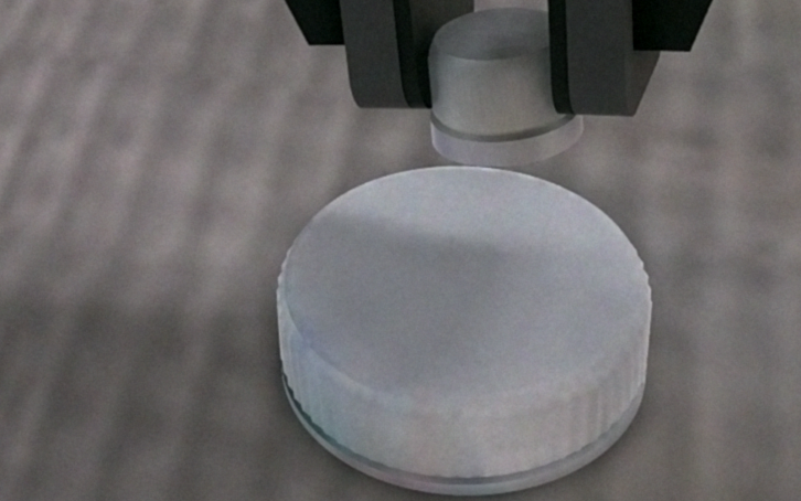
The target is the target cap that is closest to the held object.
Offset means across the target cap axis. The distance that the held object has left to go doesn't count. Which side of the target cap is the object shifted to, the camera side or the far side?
The camera side, 3 mm.
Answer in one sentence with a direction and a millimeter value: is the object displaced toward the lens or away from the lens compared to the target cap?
It is displaced 3 mm toward the lens.
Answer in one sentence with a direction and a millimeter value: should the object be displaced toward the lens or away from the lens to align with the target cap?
It should be displaced 3 mm away from the lens.
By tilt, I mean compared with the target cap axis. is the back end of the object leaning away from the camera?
yes
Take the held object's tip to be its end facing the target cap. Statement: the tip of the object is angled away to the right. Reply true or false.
true
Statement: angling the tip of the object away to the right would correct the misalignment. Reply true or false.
false
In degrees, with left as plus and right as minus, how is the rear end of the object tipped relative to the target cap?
+7°
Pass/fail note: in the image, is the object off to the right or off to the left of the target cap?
Off to the right
